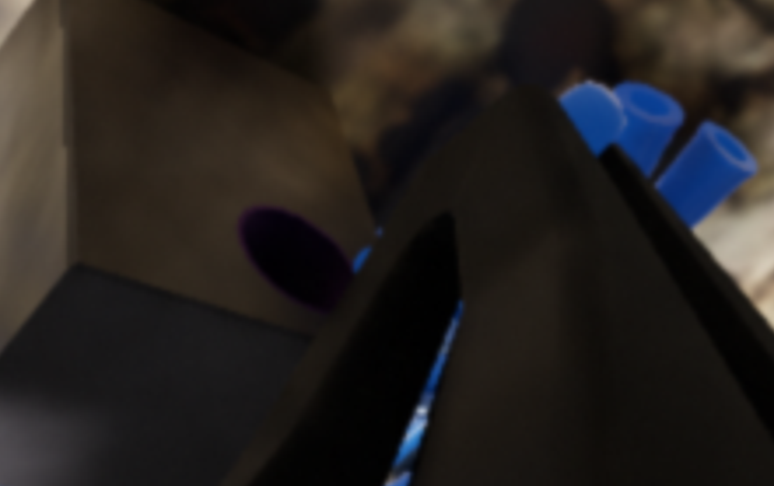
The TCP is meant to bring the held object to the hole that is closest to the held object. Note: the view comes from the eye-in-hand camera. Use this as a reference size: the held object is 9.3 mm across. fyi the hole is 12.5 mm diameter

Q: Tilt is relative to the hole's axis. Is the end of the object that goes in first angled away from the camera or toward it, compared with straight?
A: away

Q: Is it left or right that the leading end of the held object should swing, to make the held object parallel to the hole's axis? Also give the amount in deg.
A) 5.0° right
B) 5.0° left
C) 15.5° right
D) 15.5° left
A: A

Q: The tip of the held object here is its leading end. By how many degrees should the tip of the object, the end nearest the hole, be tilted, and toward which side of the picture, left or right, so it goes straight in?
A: 5.0° to the right

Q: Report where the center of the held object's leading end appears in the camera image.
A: (393, 291)

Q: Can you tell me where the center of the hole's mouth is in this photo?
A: (301, 258)

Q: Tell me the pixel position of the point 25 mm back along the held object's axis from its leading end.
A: (585, 121)

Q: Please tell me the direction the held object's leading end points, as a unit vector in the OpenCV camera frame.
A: [-0.71, 0.63, 0.30]

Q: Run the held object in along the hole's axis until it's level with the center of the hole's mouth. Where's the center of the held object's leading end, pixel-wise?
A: (373, 313)
